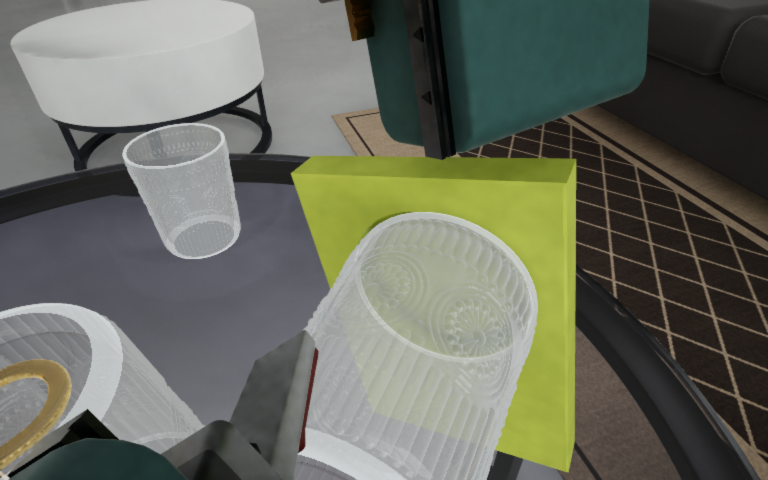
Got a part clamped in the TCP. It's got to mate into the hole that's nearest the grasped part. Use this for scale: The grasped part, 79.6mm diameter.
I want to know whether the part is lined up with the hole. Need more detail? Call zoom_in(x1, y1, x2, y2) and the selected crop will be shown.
zoom_in(260, 10, 730, 480)
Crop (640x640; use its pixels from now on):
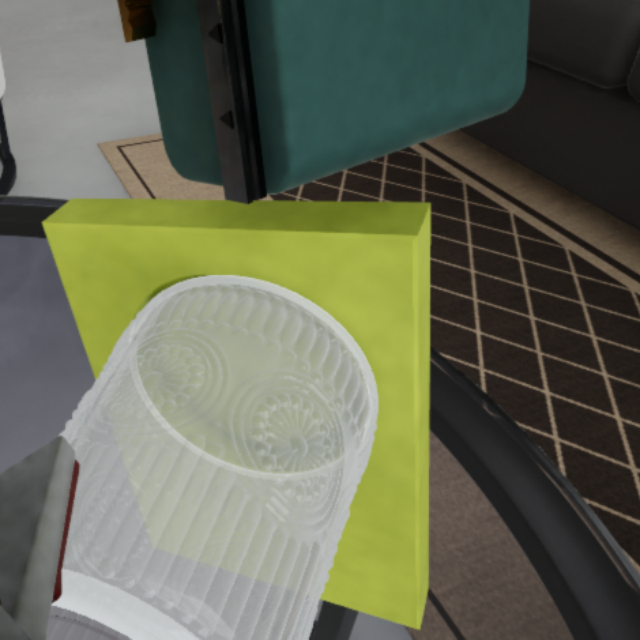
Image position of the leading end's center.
(246, 384)
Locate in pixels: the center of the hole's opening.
(237, 381)
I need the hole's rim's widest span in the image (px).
252 px
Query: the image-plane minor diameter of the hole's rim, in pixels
171 px
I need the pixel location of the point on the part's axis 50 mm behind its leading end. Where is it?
(187, 508)
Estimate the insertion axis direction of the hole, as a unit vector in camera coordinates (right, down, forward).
[0.45, -0.56, 0.70]
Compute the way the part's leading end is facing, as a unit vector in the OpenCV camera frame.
[0.38, -0.54, 0.75]
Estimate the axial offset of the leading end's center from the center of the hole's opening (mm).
8.2 mm
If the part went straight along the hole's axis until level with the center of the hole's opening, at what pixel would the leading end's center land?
(255, 367)
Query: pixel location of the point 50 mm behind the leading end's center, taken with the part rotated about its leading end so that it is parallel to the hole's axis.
(173, 509)
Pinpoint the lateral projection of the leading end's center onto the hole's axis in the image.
(227, 397)
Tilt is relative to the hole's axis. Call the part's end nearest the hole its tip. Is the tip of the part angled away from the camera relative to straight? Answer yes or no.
yes
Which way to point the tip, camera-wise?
Toward the camera.
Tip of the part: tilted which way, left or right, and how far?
3° to the left
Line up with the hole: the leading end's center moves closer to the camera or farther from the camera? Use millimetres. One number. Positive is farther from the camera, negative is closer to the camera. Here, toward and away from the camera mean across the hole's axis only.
9.6
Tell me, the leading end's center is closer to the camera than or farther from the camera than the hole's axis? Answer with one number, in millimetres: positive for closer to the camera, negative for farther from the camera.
9.6
